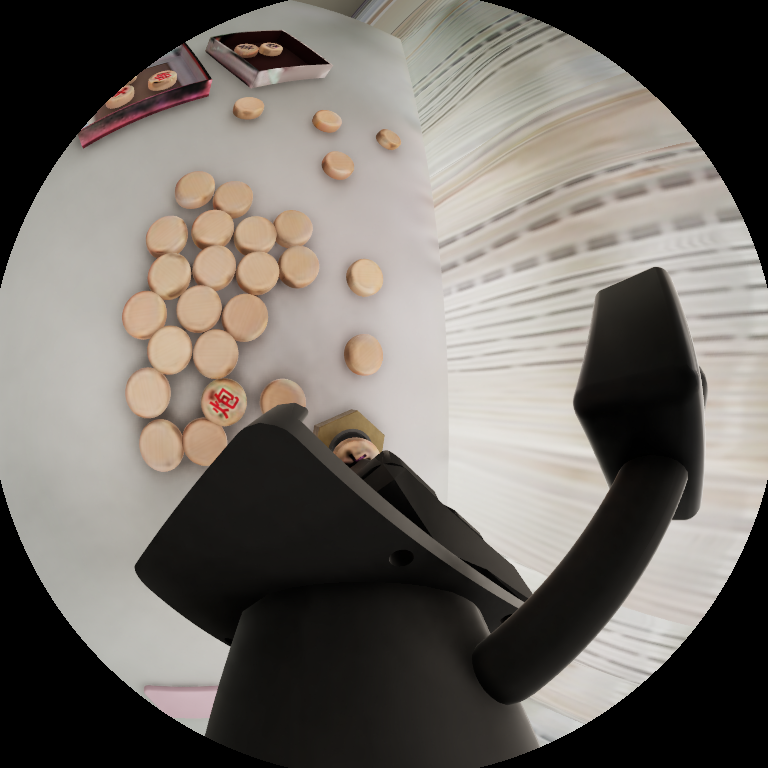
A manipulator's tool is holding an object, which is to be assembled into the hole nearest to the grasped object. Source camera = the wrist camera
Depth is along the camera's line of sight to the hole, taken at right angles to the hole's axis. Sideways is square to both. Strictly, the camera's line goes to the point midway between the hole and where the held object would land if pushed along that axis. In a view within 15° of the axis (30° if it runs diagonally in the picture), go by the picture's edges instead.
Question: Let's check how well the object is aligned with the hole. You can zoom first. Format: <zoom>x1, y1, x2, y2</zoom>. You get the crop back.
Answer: <zoom>280, 380, 410, 510</zoom>
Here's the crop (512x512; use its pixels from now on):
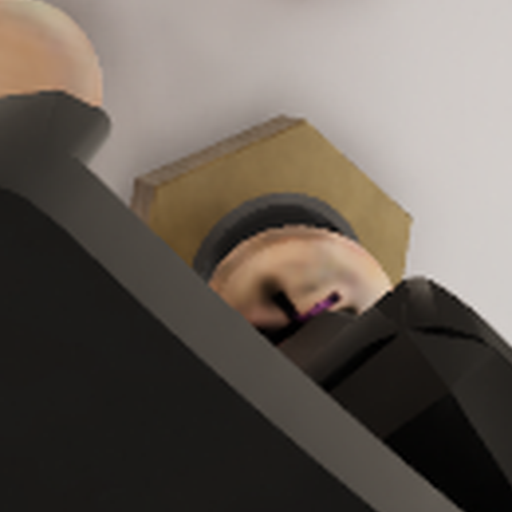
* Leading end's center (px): [293, 312]
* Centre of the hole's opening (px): [280, 288]
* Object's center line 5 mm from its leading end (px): [299, 320]
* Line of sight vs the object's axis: 17.5°
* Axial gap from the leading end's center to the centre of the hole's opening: 18 mm
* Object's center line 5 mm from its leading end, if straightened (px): [309, 319]
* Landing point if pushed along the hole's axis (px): [241, 287]
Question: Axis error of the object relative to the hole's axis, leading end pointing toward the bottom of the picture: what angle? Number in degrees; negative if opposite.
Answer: -7.4
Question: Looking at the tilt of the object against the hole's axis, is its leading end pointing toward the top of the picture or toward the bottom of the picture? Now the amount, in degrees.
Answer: Up, 7.4°
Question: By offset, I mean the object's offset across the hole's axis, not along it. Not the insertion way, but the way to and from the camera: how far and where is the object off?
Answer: 7 mm too close to the camera
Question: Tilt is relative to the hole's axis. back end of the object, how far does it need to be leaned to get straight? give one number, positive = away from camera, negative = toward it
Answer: +15.7°
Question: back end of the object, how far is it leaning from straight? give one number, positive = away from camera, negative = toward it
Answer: -15.7°
